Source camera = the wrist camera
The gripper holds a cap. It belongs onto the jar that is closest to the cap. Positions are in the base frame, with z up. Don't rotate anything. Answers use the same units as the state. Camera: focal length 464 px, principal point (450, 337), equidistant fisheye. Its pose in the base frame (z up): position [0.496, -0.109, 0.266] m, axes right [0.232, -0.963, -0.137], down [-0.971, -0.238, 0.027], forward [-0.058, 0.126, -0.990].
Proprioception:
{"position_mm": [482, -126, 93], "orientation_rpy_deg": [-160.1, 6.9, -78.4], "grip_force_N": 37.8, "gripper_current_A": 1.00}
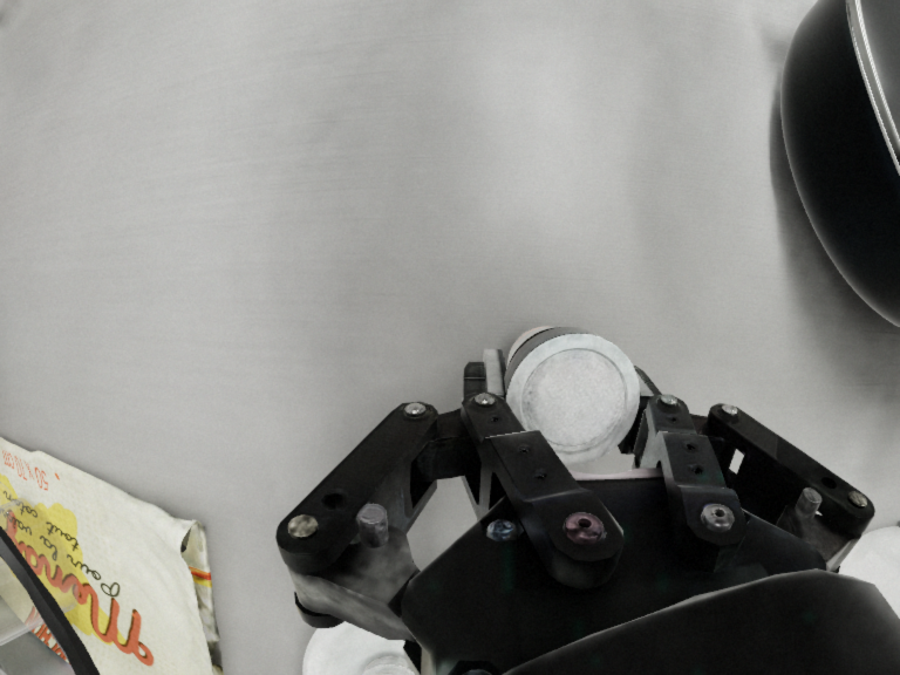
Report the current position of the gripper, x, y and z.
[482, -126, 93]
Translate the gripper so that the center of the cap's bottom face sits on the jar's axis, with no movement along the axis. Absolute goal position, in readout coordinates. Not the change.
[482, -127, 93]
